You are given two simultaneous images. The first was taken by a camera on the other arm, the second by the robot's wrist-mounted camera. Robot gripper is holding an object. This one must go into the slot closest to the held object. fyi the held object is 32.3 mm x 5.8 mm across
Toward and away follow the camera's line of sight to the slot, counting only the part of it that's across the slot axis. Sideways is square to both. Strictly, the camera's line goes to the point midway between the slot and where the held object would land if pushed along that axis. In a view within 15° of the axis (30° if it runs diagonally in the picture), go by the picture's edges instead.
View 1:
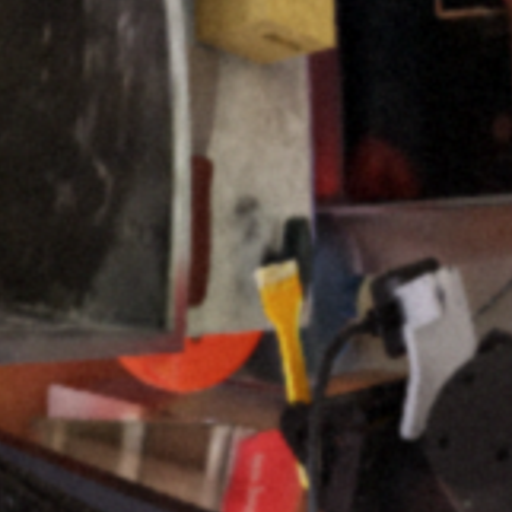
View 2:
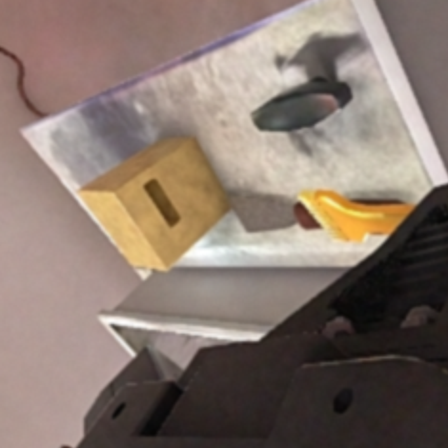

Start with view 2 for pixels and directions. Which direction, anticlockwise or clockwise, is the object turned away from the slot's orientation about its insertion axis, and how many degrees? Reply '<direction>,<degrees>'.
anticlockwise,6
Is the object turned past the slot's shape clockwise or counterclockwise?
counterclockwise
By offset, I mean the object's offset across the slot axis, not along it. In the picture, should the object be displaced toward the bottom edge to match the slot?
No
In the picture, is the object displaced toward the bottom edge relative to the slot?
Yes
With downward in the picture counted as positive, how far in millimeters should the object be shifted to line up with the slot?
-2.8 mm
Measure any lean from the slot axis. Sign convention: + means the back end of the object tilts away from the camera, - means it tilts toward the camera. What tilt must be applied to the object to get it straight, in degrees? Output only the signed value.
+21
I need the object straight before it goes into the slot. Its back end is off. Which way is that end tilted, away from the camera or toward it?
Toward the camera.
